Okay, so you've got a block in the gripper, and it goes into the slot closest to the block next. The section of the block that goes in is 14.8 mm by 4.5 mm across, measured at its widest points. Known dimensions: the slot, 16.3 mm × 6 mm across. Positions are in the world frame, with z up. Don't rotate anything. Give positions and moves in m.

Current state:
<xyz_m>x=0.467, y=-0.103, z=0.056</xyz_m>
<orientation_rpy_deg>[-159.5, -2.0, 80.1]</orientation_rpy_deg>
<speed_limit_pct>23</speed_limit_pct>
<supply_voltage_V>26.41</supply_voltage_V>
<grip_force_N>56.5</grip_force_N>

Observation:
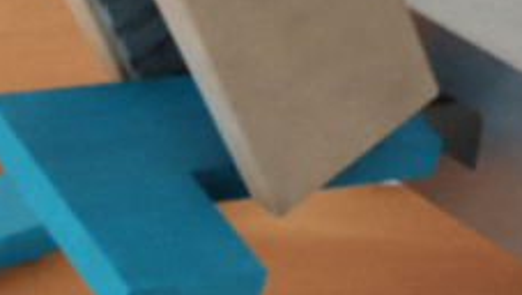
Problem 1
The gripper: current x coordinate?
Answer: 0.467 m

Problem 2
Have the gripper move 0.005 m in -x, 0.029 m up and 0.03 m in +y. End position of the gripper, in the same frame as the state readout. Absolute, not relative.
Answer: x=0.462, y=-0.073, z=0.085

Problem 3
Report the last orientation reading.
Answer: [-159.5, -2.0, 80.1]
